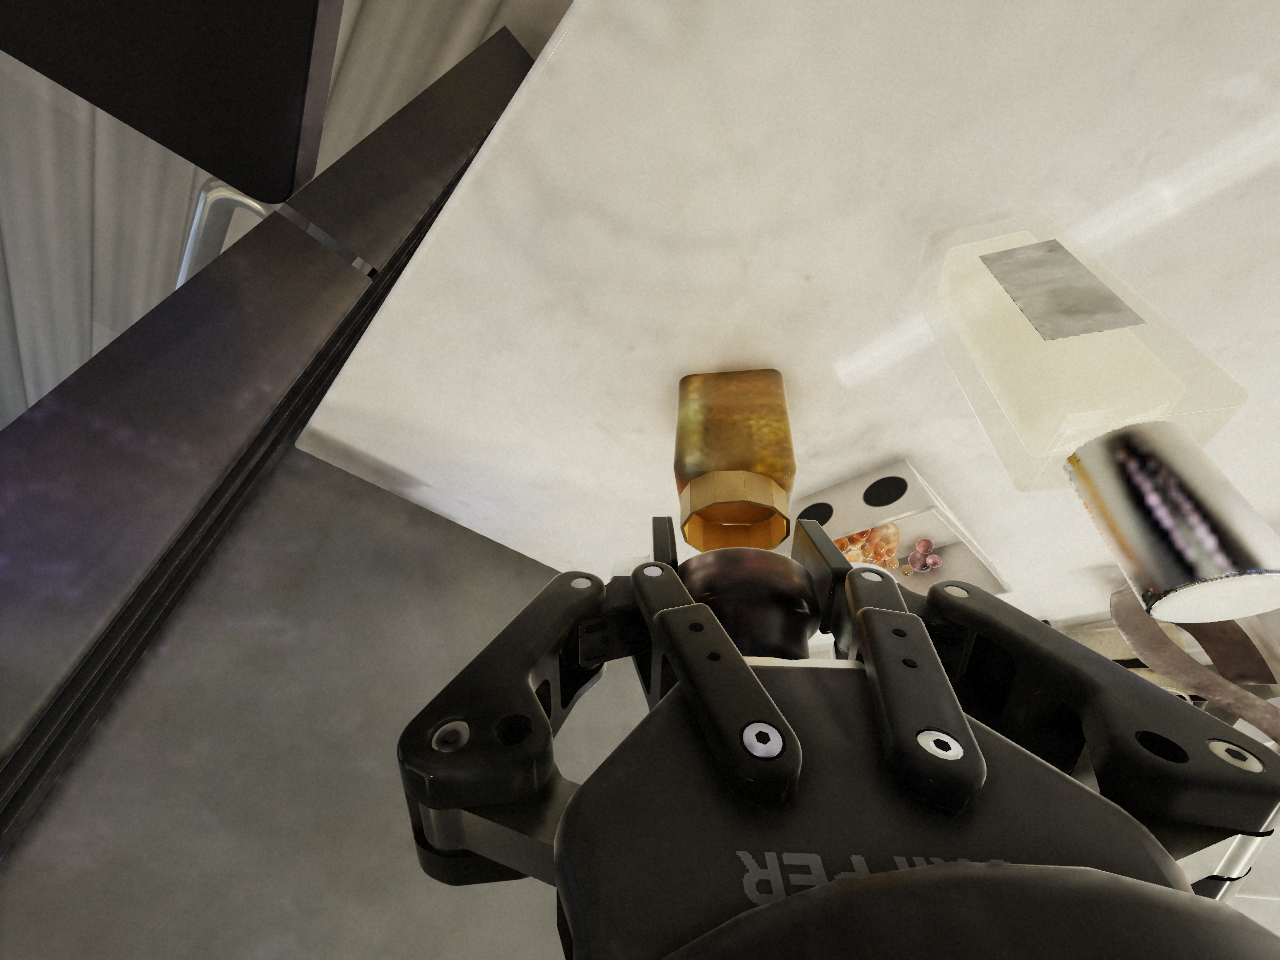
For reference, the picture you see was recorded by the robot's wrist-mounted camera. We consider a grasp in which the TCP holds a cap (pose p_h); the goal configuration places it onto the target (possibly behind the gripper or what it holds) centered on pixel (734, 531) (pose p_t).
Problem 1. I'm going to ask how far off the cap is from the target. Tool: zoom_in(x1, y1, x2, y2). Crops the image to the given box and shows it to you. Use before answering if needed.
zoom_in(600, 380, 890, 670)
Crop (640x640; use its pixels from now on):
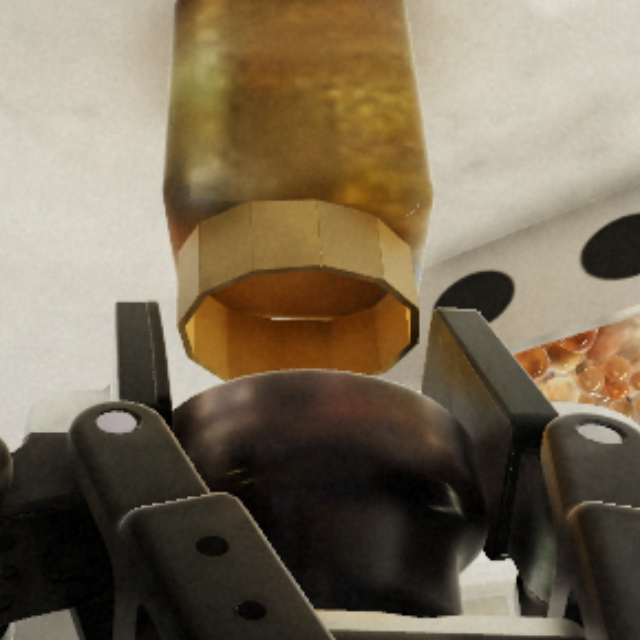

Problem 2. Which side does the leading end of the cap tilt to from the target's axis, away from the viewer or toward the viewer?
Away

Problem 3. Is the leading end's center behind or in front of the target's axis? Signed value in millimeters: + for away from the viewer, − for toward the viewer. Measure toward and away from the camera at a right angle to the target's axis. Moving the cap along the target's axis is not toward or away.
-3.0

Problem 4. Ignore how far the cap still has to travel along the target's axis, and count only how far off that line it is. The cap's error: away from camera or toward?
Toward the camera.
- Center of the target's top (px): (297, 334)
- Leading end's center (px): (306, 451)
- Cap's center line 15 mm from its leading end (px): (312, 545)
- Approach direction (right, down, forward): [0.07, -0.79, 0.61]
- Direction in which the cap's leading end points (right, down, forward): [0.09, -0.70, 0.71]
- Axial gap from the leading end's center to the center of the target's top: 22.0 mm
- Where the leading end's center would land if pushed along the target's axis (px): (297, 324)
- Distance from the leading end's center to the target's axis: 3.0 mm
